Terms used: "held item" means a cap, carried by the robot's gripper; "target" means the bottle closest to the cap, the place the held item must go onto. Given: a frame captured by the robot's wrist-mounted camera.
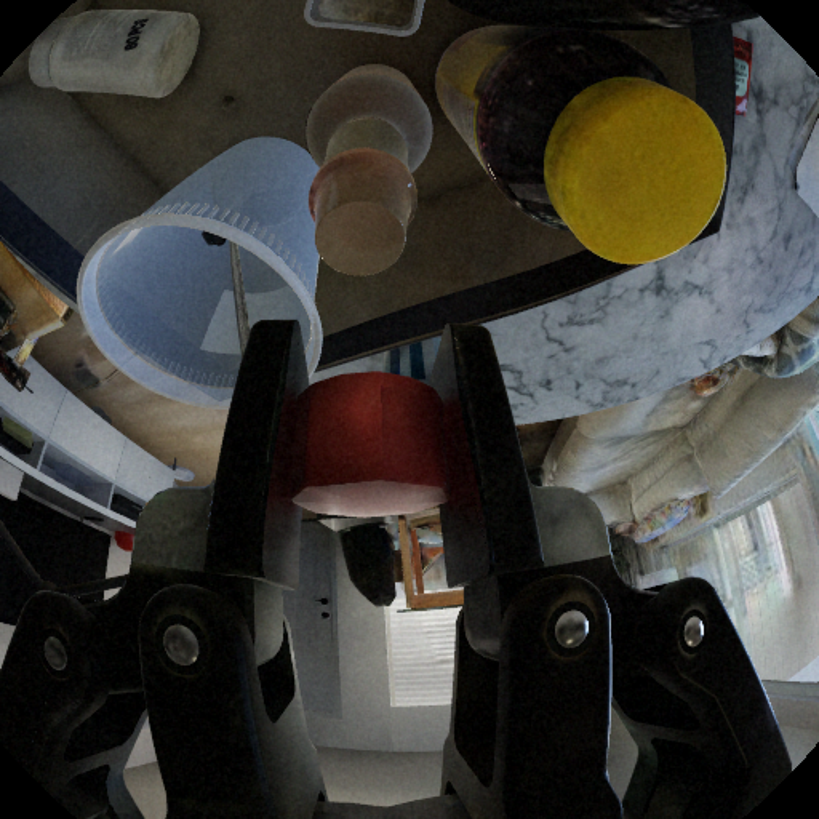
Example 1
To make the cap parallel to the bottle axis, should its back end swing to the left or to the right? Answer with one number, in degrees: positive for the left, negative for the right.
0

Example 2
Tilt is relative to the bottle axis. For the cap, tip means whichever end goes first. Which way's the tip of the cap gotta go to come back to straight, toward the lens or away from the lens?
Away

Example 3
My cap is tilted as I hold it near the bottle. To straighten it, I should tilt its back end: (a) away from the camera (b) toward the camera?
b

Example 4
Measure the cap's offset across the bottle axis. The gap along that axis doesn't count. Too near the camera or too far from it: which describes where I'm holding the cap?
Too far from it.

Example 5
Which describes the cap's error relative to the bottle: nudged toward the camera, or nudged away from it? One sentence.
It's nudged away from the camera.
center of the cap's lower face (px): (368, 413)
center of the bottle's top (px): (359, 241)
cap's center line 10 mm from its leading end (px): (369, 472)
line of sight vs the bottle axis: 32°
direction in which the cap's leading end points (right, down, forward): [-0.06, -0.89, 0.45]
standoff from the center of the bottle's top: 33.2 mm
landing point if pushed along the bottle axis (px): (369, 283)
